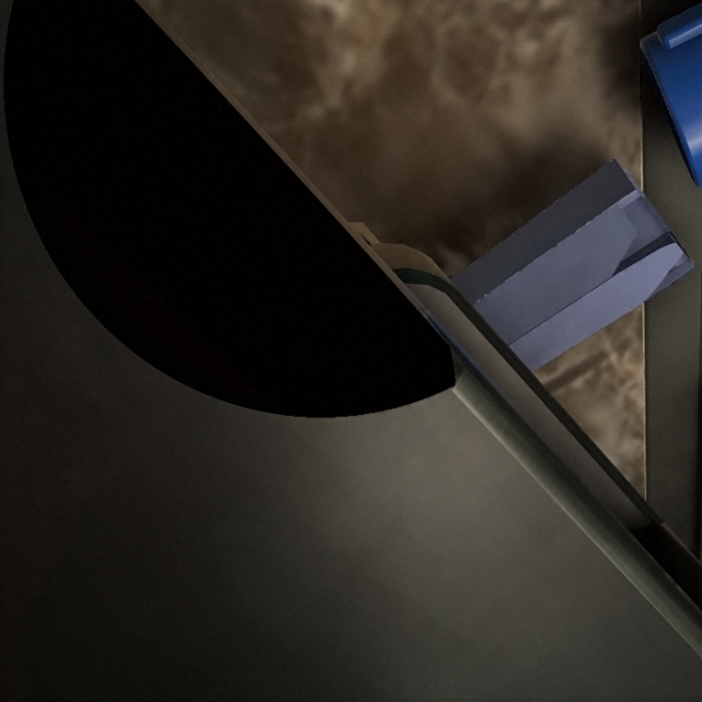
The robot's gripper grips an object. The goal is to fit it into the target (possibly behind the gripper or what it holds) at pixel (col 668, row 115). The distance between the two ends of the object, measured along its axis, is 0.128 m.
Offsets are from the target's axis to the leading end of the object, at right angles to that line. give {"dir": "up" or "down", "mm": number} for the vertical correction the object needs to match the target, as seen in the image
{"dir": "up", "mm": 11.0}

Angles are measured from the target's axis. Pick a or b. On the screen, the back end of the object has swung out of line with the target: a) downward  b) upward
a

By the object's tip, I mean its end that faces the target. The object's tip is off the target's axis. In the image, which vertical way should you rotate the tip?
Down

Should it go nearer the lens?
No
